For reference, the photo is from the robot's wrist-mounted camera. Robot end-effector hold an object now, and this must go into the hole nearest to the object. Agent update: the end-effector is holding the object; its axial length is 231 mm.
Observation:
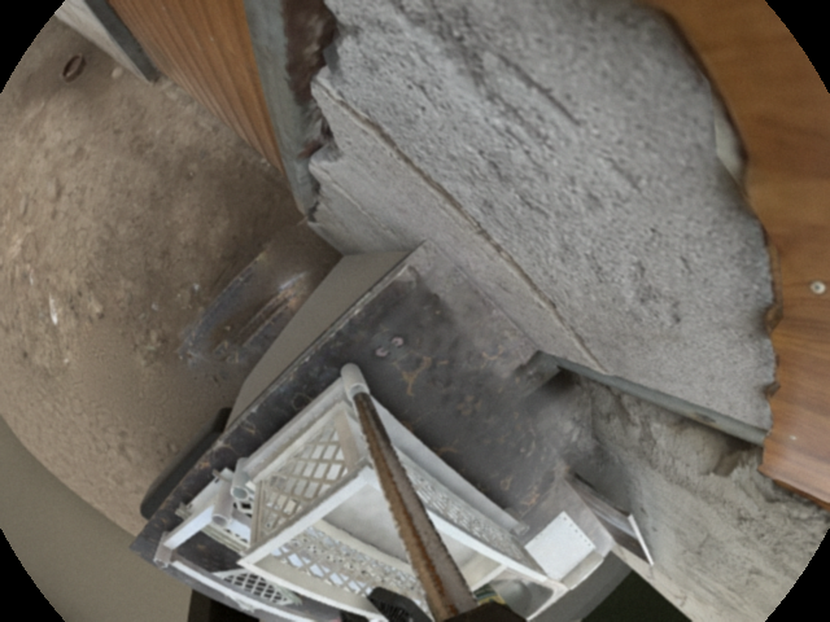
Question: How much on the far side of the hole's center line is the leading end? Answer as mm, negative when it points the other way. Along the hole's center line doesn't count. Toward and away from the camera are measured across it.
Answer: -6.4
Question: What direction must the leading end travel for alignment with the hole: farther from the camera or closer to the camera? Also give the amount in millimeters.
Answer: 6.4 mm farther
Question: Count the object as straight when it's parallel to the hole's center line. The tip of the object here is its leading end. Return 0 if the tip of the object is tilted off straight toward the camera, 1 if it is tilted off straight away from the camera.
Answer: 1
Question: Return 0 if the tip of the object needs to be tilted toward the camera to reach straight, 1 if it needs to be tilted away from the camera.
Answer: 0
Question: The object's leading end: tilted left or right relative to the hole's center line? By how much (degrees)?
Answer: 0°
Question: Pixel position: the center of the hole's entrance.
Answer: [358, 393]
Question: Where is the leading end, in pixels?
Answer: [361, 400]
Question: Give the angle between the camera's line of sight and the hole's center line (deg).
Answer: 26
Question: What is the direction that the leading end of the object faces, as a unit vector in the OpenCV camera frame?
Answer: [-0.30, -0.13, 0.95]
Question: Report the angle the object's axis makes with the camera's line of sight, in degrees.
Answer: 24
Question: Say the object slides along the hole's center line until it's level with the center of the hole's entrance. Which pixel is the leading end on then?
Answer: [356, 387]
